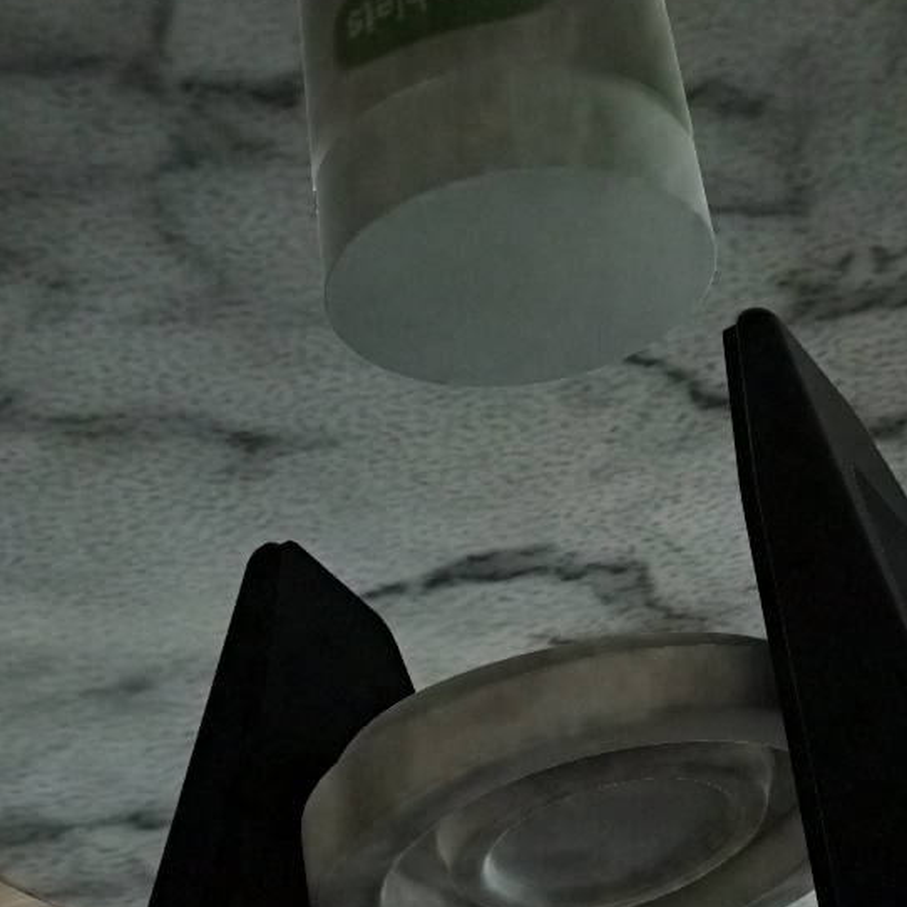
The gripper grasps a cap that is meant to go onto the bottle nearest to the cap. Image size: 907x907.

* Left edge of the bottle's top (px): (323, 317)
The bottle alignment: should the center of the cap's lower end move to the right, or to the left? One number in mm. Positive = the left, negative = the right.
-0.1
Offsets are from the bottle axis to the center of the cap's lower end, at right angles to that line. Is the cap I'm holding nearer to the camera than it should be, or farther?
It's nearer than it should be.
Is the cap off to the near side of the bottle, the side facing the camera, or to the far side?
near
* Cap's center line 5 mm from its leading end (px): (602, 837)
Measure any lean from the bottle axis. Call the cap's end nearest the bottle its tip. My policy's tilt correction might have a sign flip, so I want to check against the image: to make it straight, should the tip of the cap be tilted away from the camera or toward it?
The tip should be tilted toward the camera.
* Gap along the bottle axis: 36.8 mm
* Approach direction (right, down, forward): [-0.15, -0.81, 0.57]
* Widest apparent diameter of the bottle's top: 398 px
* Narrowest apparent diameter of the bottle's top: 217 px
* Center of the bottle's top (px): (522, 287)
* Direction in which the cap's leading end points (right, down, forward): [-0.15, -0.75, 0.64]
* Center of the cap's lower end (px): (589, 755)
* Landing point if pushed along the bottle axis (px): (514, 240)
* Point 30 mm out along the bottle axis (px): (581, 685)
